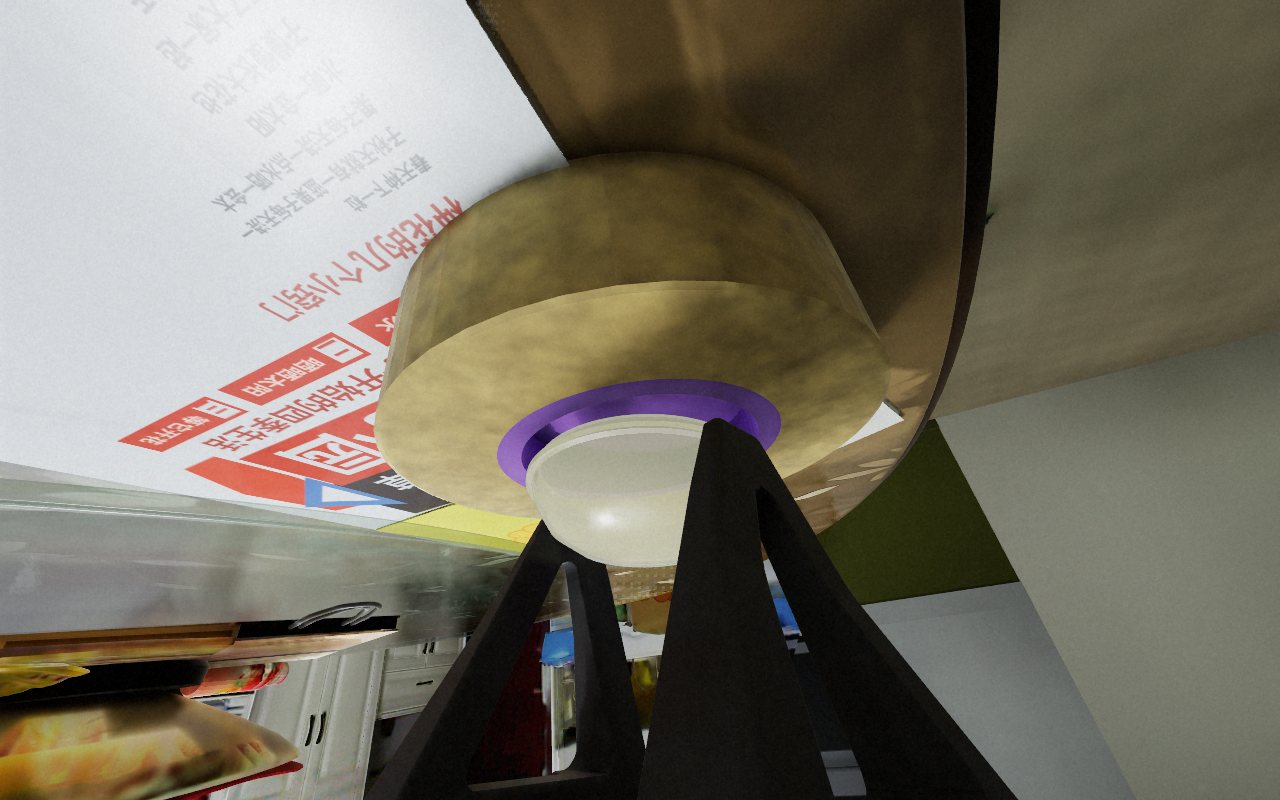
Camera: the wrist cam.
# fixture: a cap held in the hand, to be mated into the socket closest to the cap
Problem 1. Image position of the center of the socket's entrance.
(641,454)
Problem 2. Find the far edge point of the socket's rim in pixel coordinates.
(646,491)
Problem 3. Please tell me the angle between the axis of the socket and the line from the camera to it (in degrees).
67
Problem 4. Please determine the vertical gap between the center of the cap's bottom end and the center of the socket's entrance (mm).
7.4
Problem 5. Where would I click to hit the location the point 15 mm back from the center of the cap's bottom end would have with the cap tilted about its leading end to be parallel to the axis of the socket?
(653,534)
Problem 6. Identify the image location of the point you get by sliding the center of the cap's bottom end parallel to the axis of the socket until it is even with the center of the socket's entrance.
(641,447)
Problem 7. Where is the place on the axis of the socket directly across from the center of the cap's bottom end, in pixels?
(645,480)
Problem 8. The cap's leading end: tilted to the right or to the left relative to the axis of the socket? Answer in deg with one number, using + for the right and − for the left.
6
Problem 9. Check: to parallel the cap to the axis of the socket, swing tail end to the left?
No
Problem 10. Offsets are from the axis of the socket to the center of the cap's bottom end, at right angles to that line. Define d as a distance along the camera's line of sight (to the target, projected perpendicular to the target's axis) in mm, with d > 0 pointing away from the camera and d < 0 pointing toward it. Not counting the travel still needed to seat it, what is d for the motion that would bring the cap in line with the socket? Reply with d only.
4.8
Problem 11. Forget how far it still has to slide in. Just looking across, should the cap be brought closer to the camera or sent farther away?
farther away
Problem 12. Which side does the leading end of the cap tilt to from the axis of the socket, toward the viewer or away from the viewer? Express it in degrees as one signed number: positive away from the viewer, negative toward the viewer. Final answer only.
7
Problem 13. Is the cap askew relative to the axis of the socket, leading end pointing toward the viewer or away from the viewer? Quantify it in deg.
7 degrees away
